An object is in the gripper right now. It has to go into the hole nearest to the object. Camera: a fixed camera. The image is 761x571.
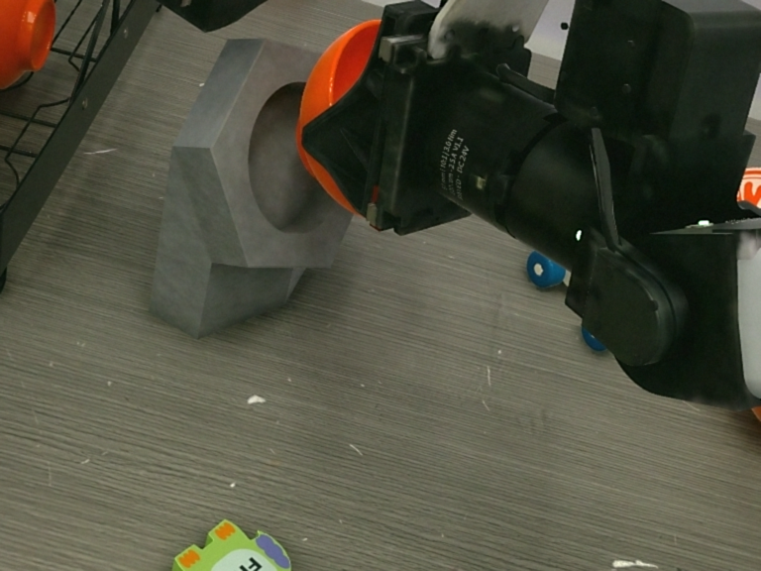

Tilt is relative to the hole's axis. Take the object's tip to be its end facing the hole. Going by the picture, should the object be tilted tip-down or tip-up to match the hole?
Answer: tip-up
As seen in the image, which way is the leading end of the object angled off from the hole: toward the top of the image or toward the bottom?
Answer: bottom
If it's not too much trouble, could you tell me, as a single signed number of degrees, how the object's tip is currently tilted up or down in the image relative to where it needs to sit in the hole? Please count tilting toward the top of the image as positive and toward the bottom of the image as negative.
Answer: -14°
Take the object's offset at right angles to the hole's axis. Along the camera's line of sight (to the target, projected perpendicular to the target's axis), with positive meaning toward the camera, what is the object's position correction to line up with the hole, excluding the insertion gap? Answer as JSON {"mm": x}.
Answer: {"mm": 13.8}
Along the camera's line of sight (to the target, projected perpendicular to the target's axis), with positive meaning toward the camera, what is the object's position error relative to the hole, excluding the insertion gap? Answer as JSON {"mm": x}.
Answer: {"mm": -13.8}
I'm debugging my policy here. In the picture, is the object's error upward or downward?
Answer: Upward
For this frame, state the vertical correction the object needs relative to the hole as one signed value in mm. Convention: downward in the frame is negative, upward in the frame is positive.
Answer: -9.2 mm
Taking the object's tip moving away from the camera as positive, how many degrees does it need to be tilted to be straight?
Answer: -3°
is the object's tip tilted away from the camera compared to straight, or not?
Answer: yes
